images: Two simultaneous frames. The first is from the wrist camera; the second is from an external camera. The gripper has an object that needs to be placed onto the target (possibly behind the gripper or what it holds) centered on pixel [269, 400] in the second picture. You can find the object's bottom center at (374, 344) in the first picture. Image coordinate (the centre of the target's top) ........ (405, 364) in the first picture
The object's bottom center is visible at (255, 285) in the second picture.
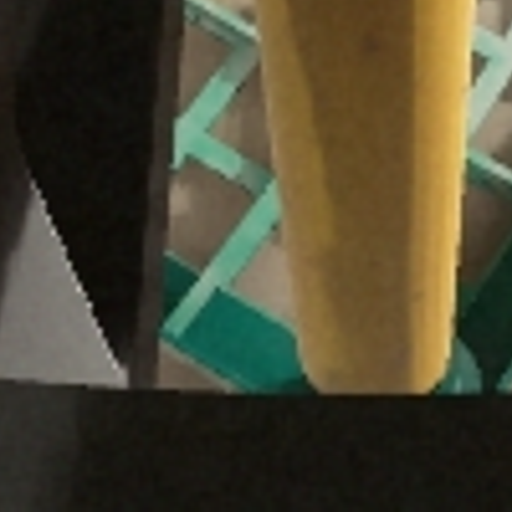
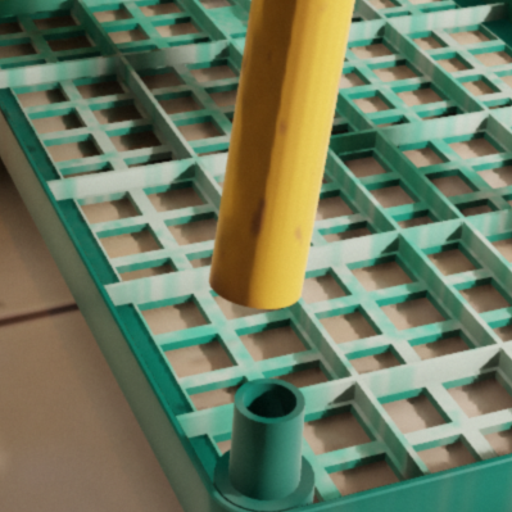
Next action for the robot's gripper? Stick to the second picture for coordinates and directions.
Swing the object's rear end 5.2° left and 7.6° to the near side, pivoting on its bottom. Move the object 4.8 mm right. Then guide it straight on.
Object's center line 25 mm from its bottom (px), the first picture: (372, 277)
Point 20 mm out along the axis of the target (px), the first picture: (405, 340)
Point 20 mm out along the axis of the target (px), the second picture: (275, 326)
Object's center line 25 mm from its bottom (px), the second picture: (273, 177)
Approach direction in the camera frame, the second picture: [-0.04, 0.85, 0.53]
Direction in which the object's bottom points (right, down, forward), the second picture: [-0.14, 0.90, 0.41]
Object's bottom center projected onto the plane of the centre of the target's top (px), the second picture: (248, 398)
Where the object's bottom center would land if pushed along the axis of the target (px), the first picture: (377, 380)
